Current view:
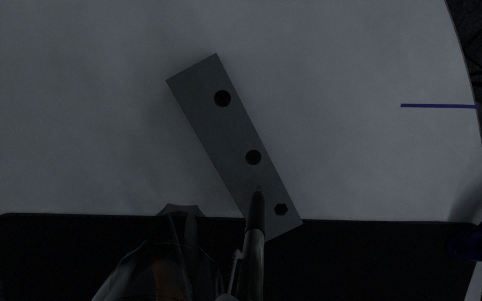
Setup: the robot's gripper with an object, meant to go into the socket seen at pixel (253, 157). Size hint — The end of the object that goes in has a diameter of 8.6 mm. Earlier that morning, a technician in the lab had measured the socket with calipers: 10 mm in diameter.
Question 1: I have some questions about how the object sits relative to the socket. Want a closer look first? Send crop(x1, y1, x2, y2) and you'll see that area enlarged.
crop(200, 140, 300, 240)
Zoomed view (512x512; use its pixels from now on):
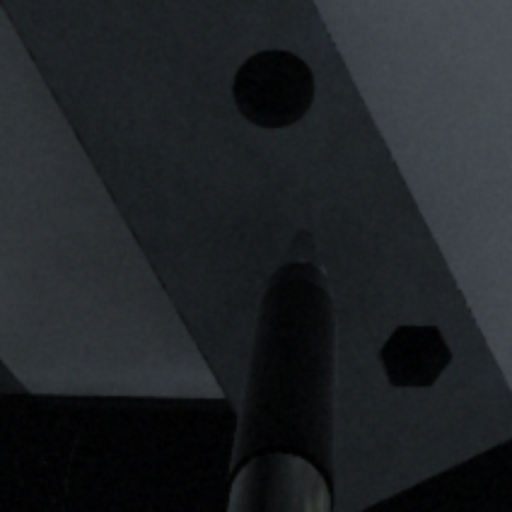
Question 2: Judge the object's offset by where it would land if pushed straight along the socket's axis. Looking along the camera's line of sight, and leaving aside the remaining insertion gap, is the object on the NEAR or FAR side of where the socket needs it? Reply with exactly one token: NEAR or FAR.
FAR
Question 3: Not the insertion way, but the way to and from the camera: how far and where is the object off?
18.0 mm too far from the camera
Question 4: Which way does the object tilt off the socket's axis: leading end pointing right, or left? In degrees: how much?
Right, 6 degrees
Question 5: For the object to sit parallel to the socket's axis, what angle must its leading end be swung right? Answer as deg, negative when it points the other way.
-6
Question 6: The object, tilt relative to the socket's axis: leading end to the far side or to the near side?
Far side
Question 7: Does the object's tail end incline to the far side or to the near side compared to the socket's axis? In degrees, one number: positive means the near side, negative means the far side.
8
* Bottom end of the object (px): (303, 237)
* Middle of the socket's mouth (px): (273, 89)
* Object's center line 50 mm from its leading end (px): (288, 405)
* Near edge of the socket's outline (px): (261, 51)
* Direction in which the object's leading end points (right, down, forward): [0.09, -0.19, 0.98]
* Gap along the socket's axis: 3.9 mm
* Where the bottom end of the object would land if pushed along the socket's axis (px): (300, 225)
